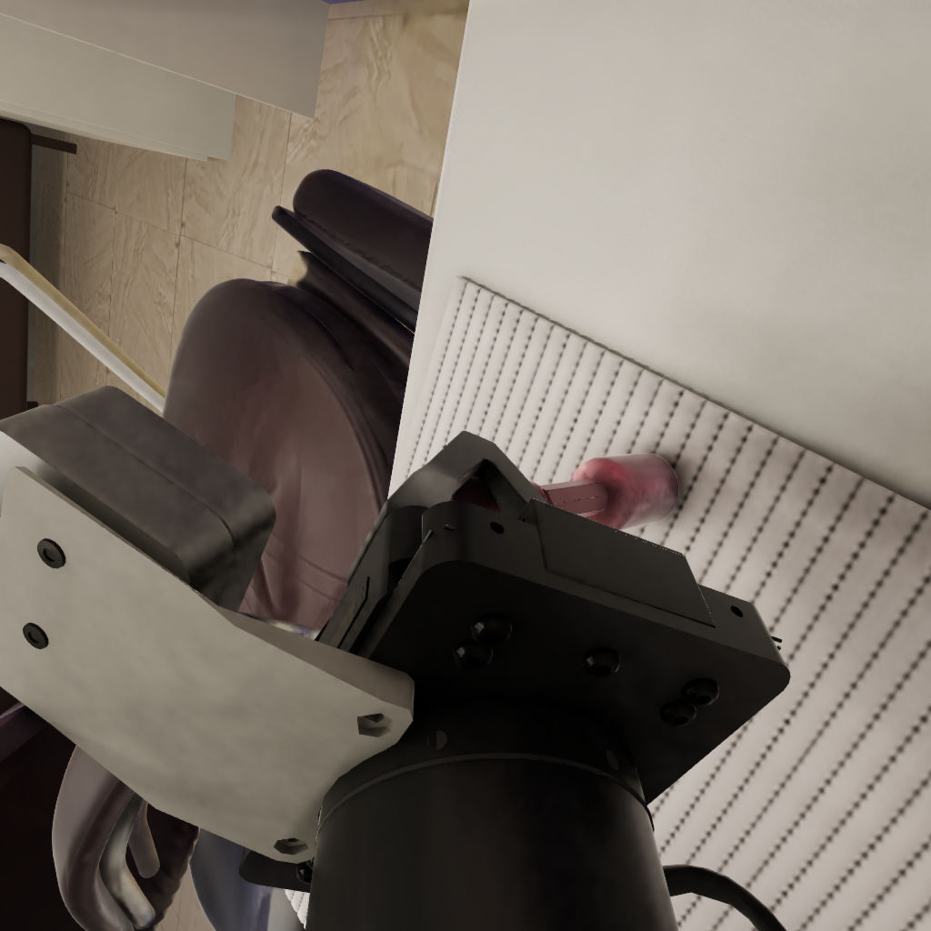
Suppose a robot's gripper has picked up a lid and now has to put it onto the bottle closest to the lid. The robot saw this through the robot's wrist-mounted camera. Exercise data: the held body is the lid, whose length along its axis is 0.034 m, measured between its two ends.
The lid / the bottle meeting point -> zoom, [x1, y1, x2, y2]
[390, 410, 560, 580]
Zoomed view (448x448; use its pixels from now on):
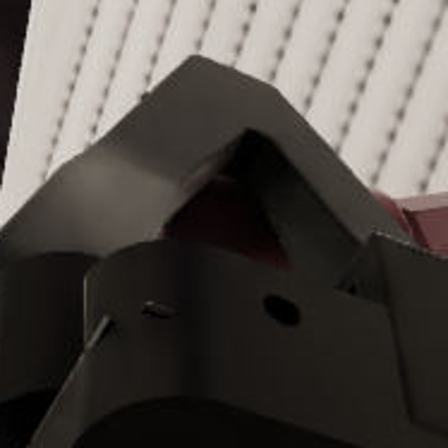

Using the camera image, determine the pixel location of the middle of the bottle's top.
(388, 253)

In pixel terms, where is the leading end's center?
(371, 256)

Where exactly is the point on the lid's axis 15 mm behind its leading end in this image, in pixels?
(267, 245)

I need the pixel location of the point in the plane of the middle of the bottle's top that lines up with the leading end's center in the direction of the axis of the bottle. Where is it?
(389, 253)

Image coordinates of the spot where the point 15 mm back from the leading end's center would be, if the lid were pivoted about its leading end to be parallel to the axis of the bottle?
(285, 271)

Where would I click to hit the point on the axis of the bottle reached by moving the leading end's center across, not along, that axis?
(370, 256)

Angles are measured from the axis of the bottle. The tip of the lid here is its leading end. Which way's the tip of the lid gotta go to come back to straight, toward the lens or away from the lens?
Away

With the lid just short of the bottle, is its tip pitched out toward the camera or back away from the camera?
Out toward the camera

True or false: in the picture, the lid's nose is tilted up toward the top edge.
False

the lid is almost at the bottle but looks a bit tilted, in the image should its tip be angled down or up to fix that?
its tip should be angled up.
